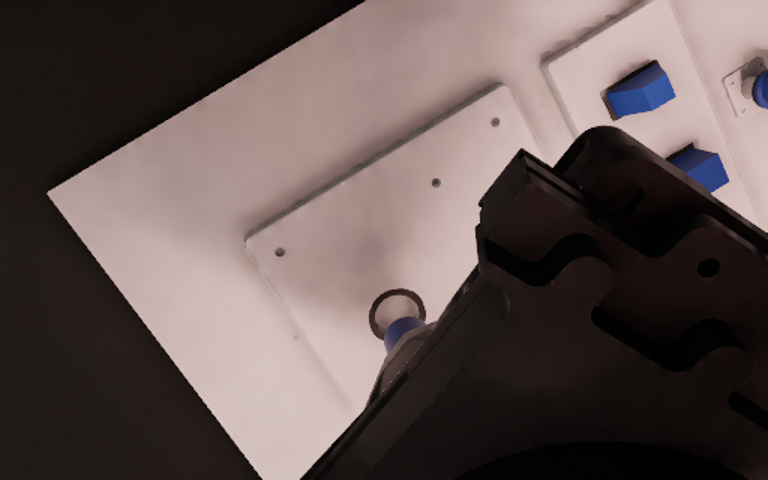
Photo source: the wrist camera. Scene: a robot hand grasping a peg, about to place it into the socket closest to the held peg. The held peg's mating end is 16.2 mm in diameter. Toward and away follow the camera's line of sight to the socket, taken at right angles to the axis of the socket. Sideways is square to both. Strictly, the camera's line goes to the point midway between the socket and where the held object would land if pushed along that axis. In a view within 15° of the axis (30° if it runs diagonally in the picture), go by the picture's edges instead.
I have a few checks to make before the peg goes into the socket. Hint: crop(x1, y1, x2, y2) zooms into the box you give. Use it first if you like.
crop(310, 240, 460, 390)
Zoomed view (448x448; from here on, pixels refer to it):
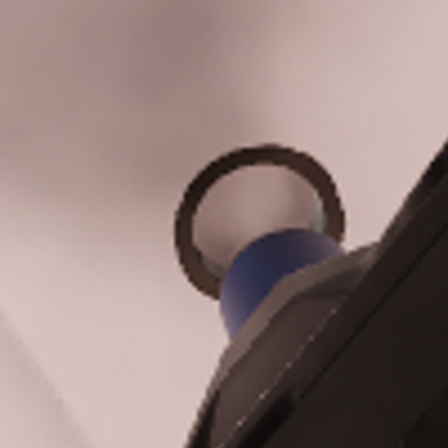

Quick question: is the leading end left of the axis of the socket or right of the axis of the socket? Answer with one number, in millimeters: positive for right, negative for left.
-0.2

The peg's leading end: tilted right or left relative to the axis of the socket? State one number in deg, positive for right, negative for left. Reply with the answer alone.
0

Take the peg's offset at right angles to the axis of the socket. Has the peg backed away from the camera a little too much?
No

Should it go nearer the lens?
No

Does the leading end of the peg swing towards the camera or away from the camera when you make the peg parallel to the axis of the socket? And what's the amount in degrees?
towards, 4 degrees

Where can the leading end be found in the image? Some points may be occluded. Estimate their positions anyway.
x=291, y=297

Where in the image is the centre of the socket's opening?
x=259, y=228

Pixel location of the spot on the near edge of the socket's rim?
x=231, y=171

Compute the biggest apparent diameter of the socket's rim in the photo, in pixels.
136 px

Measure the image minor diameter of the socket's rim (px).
125 px

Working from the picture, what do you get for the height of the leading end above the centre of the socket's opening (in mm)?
31.8 mm

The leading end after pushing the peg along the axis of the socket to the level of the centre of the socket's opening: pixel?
x=243, y=200

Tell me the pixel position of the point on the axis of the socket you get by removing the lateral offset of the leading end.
x=309, y=329
